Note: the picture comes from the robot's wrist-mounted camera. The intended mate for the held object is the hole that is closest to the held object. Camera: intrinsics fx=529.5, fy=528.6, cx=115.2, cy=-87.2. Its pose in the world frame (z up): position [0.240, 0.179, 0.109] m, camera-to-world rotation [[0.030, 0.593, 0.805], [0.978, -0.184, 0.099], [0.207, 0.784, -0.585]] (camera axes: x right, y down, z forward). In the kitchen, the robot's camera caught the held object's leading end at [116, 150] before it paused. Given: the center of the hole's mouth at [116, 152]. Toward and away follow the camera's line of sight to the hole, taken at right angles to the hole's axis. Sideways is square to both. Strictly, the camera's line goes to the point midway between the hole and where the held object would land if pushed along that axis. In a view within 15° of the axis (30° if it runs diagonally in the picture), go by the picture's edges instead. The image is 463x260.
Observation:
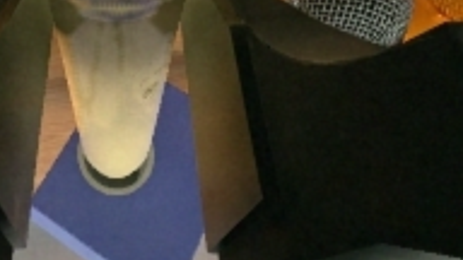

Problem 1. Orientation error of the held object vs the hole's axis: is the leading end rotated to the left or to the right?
right
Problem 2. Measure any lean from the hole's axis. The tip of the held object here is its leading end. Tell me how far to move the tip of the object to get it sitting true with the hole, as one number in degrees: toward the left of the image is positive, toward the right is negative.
6°
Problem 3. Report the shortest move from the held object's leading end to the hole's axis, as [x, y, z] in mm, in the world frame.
[0.0, 0.1, 0.4]
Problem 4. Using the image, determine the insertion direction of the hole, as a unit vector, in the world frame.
[0.99, -0.14, 0.00]
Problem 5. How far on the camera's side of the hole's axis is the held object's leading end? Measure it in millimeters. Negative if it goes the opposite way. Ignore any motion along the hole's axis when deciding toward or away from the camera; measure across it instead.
0
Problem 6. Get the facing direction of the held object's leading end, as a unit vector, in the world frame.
[1.00, -0.04, 0.02]
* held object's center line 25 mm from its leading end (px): [116, 136]
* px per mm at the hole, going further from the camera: 2.1
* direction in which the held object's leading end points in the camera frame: [0.00, 0.62, 0.79]
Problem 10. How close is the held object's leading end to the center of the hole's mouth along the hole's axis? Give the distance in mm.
Hard to tell when looking along the axis: about 0 to 25 mm. A side view would help.
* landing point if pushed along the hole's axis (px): [115, 151]
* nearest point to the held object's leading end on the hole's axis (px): [116, 151]
